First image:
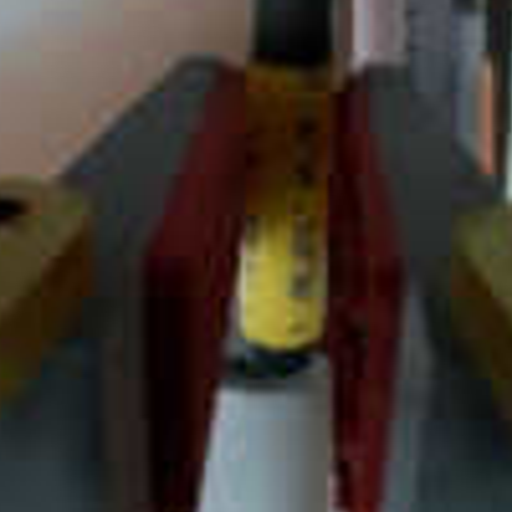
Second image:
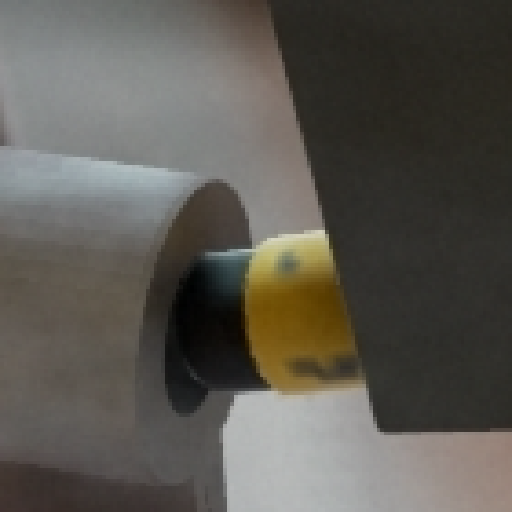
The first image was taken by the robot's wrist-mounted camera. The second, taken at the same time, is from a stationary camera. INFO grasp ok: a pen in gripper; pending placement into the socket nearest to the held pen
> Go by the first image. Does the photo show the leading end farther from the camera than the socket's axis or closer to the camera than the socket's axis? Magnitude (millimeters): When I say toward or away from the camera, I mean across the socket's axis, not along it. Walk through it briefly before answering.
The first image: leading end at (280, 362), socket at (262, 367)
The second image: leading end at (201, 326), socket at (197, 332)
Let g be the gap along the axis, d the offset away from the first image's camera, and s the offset to the right in the first image
s ≈ 2.3 mm
In the first image it looks 0.7 mm out along the axis: 0.95 g + 0.32 d = 0.7
In the second image it looks -0.4 mm across the axis (down is positive): 0.86 d + 0.51 s = -0.4
Solving: g = 1.4 mm, d = -1.8 mm
Answer: 1.8 mm closer
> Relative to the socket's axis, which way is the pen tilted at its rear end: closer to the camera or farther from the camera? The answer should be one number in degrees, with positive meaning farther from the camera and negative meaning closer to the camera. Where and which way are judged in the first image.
-16
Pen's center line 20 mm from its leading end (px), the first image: (285, 223)
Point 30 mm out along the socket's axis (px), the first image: (270, 138)
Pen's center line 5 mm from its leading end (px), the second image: (273, 318)
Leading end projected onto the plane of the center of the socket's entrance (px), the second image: (182, 323)
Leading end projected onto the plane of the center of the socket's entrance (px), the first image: (279, 372)
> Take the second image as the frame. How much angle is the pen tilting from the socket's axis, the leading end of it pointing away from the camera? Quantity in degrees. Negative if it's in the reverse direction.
8
